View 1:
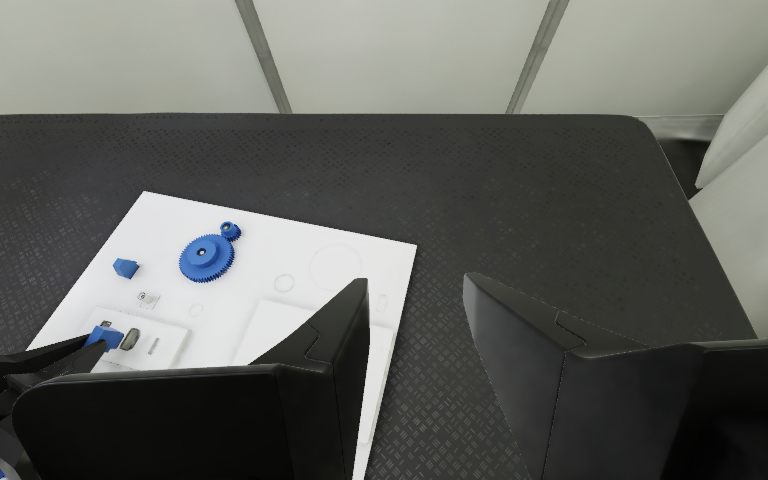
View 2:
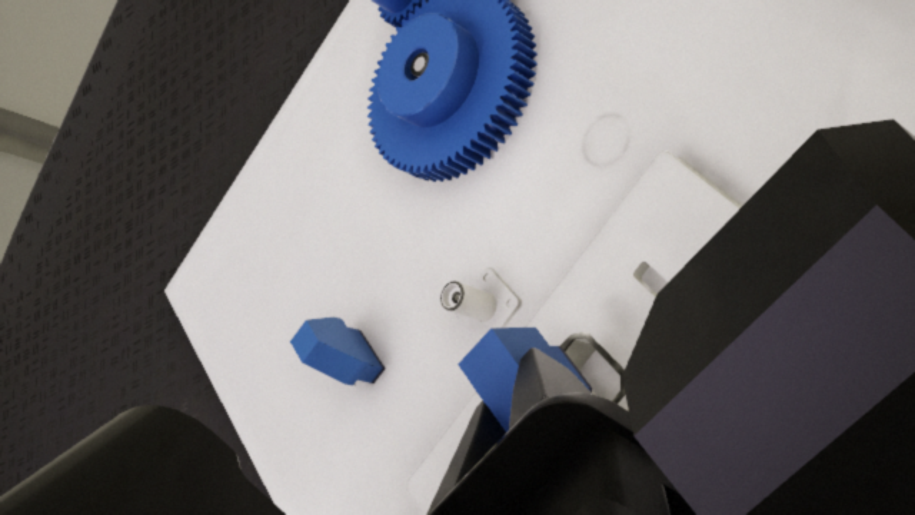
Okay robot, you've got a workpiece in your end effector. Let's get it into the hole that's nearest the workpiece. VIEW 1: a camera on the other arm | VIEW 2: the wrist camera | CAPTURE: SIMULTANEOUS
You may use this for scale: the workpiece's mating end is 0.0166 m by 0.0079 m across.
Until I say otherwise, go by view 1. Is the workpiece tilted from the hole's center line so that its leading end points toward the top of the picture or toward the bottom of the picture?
up
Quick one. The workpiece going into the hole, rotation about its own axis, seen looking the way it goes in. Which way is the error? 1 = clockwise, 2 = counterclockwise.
1
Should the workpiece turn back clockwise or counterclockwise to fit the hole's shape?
counterclockwise
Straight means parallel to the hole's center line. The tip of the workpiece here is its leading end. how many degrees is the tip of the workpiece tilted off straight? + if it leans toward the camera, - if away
+6°
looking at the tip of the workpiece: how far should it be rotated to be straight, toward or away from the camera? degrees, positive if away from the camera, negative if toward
+6°
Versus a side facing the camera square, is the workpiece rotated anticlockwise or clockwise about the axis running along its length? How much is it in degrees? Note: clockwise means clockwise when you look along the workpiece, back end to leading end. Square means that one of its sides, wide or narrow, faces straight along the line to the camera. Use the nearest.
clockwise, 17 degrees
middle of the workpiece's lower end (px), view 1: [117, 340]
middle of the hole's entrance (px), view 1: [131, 339]
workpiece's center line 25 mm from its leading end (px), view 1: [94, 338]
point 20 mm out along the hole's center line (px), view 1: [118, 334]
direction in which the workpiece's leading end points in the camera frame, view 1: [0.19, 0.35, 0.92]
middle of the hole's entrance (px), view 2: [588, 374]
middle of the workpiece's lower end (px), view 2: [565, 377]
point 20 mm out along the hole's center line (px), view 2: [540, 360]
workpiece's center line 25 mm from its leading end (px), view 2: [503, 384]
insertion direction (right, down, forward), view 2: [0.65, 0.25, 0.72]
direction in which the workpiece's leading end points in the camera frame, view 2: [0.60, 0.04, 0.80]
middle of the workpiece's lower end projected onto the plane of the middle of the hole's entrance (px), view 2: [602, 387]
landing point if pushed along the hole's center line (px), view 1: [128, 344]
